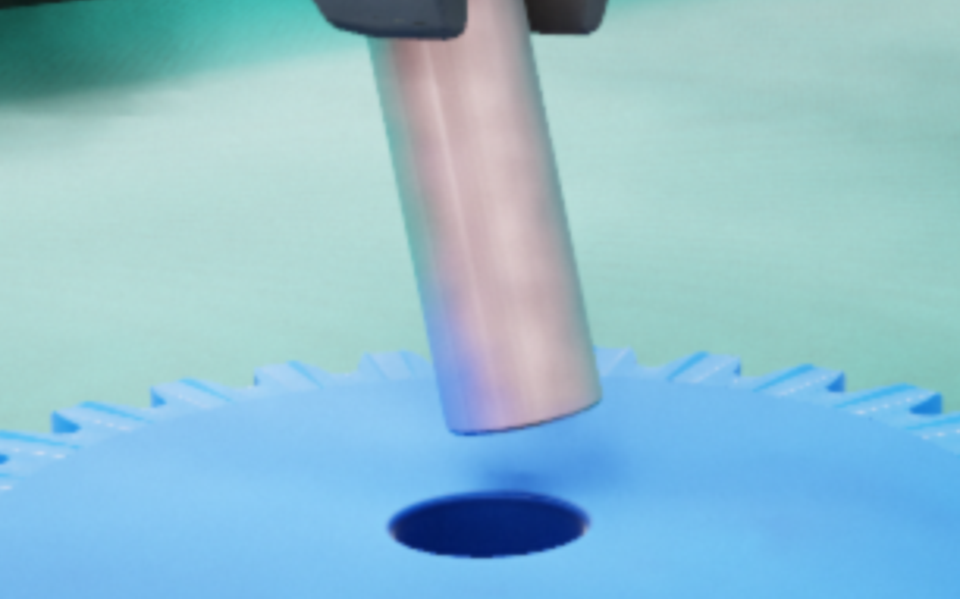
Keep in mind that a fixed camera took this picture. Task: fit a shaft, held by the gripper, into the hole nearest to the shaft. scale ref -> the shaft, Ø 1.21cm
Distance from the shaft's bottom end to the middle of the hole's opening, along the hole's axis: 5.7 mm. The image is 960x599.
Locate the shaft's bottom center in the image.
(525, 416)
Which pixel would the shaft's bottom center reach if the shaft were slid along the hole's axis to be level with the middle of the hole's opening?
(527, 489)
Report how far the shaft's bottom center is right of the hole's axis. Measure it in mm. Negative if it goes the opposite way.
2.9
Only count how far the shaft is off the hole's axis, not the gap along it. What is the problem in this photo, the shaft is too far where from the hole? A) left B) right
B
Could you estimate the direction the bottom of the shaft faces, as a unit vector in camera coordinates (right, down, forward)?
[0.20, 0.98, 0.03]
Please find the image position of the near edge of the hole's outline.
(489, 555)
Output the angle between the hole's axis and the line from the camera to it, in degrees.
71
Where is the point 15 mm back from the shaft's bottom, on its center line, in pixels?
(486, 220)
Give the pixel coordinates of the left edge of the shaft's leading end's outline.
(446, 432)
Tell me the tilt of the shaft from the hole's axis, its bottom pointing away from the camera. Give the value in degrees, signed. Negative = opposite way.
-8
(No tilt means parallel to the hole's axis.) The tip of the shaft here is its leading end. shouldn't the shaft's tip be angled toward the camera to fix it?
no
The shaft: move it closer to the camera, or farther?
Closer
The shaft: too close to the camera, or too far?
Too far
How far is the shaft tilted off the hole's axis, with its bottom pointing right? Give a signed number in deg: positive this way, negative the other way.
10
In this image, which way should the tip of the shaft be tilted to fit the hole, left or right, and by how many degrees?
Left, 10 degrees
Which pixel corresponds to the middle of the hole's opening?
(489, 522)
